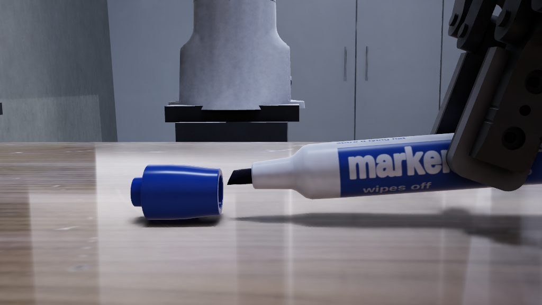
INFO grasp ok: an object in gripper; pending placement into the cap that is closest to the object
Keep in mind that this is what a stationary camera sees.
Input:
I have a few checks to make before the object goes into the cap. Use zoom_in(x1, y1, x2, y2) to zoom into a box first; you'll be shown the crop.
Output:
zoom_in(200, 120, 330, 250)
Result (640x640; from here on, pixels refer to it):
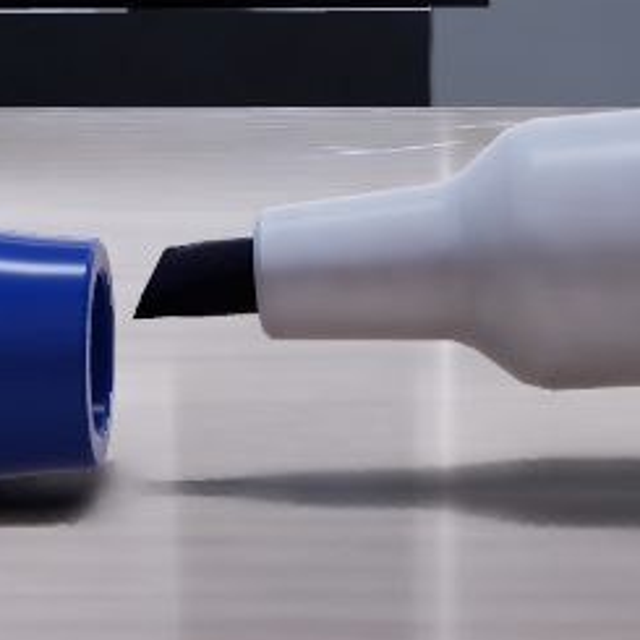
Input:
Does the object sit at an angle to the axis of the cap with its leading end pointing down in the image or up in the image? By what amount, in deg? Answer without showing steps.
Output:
Down, 3.9°
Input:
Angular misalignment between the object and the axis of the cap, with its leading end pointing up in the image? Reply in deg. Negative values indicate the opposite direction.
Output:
-3.9
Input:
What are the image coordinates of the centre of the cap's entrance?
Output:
[101, 353]
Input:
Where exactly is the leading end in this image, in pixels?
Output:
[132, 296]
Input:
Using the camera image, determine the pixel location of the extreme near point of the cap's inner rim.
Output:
[90, 354]
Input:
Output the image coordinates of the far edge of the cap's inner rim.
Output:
[111, 352]
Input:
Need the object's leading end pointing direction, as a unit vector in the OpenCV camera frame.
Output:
[-1.00, 0.07, 0.07]
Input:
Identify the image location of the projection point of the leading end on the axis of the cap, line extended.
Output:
[130, 353]
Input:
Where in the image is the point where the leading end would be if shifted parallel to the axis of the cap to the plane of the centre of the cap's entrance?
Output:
[103, 296]
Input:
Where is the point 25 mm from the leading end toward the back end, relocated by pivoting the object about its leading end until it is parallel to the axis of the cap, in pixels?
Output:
[509, 295]
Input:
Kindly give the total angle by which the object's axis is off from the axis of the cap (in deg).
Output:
4.5°
